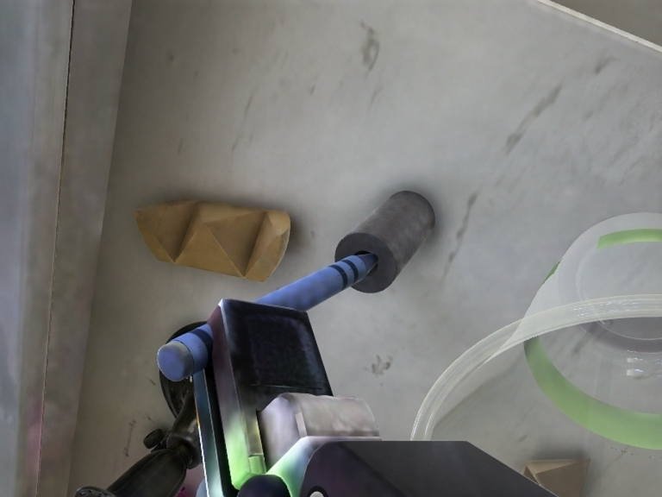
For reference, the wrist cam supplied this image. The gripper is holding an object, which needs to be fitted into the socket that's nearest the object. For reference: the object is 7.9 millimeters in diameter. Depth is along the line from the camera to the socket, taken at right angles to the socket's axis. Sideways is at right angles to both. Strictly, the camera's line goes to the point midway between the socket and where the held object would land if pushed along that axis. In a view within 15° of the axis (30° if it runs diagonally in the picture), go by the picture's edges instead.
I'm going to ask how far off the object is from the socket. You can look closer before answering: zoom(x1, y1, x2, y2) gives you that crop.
zoom(290, 220, 400, 330)
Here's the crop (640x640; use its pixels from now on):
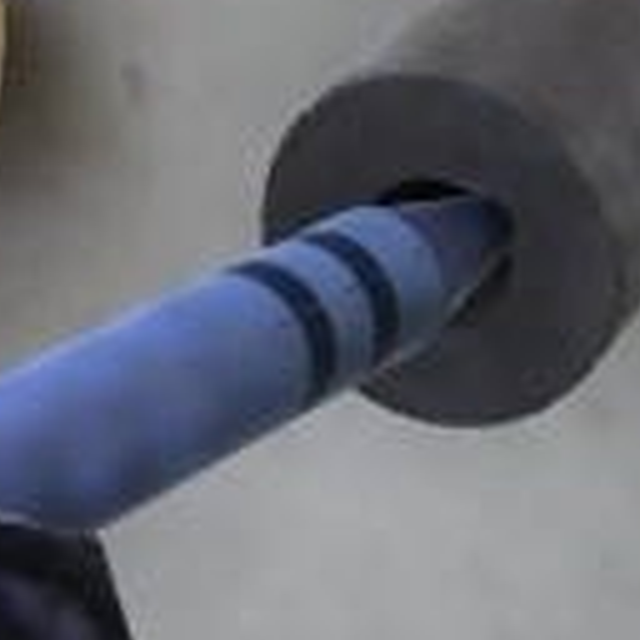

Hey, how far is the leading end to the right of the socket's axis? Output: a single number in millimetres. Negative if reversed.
1.1

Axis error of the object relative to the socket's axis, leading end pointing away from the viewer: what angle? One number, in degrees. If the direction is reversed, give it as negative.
1

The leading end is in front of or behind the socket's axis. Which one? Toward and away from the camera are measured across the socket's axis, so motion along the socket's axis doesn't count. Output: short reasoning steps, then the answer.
Leading end at (489, 225), socket at (434, 254)
Gap along the axis ≈ 2.3 mm
Pushed straight in, it lands at (504, 209)
Its miss has a component of 80.8 px toward the viewer
Scale that way ≈ 15.6 px/mm
Offset = 80.8 / 15.6 = 5.2 mm
=> in front

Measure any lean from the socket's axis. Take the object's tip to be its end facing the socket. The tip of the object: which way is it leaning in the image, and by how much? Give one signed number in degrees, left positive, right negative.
-10°

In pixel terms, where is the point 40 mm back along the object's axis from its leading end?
(64, 446)

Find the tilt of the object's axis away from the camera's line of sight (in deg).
31 degrees

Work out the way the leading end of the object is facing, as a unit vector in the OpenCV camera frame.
[0.53, -0.22, 0.82]

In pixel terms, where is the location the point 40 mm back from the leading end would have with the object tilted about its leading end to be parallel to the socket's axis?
(164, 580)
